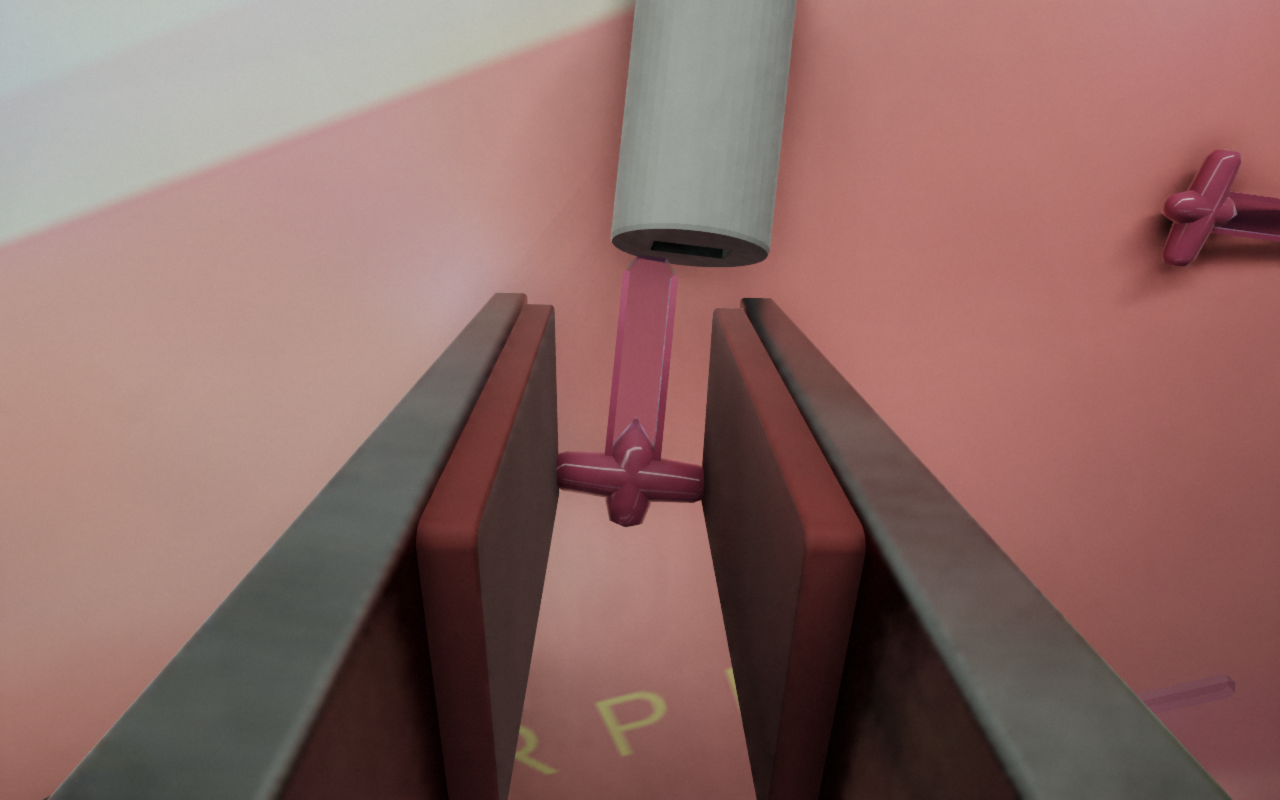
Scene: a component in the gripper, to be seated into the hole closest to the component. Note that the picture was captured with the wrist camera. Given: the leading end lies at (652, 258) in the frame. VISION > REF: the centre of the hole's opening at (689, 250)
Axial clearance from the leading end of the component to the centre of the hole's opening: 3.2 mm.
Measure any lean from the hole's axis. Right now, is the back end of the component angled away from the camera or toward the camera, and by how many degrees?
Toward the camera, 2.2 degrees

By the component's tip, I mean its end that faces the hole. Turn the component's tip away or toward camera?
toward

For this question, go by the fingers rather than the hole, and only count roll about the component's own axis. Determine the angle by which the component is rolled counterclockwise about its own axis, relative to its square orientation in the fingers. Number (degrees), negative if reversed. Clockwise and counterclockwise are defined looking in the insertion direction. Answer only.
-0.8

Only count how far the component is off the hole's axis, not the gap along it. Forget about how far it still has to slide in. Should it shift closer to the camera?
No

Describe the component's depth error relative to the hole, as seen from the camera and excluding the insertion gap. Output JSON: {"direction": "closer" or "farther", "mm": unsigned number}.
{"direction": "closer", "mm": 7.7}

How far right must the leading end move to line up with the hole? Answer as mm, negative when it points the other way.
4.4

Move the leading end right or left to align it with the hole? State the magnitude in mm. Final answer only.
right, 4.4 mm

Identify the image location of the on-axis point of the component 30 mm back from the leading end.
(626, 516)

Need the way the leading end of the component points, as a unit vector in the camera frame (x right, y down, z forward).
[0.10, -0.99, 0.04]

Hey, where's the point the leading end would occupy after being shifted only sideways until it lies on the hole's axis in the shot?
(686, 274)

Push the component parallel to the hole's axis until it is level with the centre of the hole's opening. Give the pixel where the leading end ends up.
(654, 231)

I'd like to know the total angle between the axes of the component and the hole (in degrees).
2.2°
